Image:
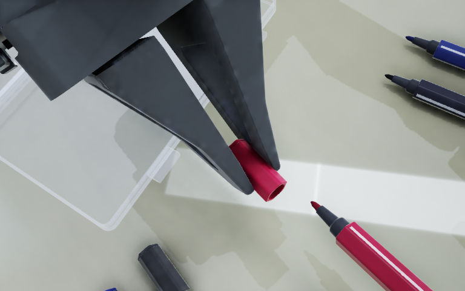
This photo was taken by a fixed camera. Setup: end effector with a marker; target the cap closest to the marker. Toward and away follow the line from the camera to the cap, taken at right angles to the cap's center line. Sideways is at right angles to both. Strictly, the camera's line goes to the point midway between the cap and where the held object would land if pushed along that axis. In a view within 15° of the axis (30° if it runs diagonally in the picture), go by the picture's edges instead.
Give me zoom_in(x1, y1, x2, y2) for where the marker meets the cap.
zoom_in(220, 120, 380, 280)
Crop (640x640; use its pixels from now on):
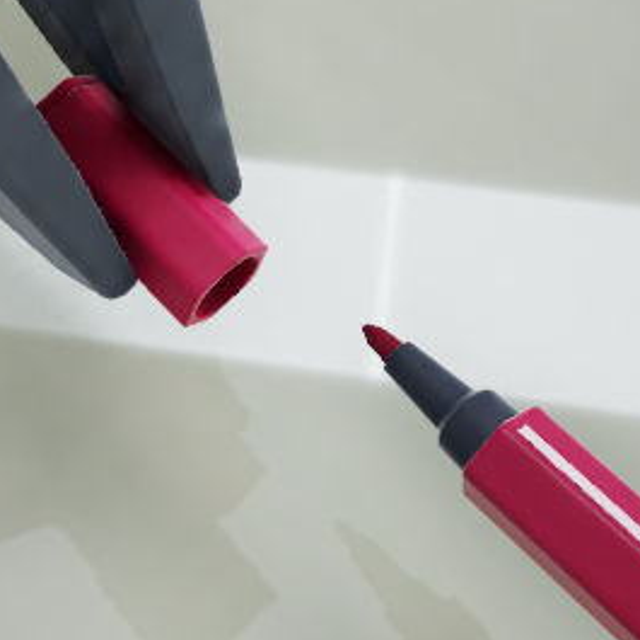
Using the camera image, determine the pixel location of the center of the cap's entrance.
x=226, y=287
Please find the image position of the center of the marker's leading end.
x=363, y=325
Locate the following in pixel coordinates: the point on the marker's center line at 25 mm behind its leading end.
x=560, y=505
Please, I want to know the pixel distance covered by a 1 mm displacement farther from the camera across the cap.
2.5
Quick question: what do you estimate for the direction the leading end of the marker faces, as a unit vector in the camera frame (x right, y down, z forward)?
[-0.62, -0.58, 0.53]
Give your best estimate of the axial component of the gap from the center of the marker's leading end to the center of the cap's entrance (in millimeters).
11.6 mm
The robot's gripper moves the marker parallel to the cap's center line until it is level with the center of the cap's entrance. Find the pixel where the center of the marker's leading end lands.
x=279, y=242
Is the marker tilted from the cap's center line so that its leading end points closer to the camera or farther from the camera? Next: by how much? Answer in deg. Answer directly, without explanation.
Farther, 10°
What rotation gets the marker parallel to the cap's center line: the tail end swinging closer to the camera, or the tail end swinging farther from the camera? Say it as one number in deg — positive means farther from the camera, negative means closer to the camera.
+10
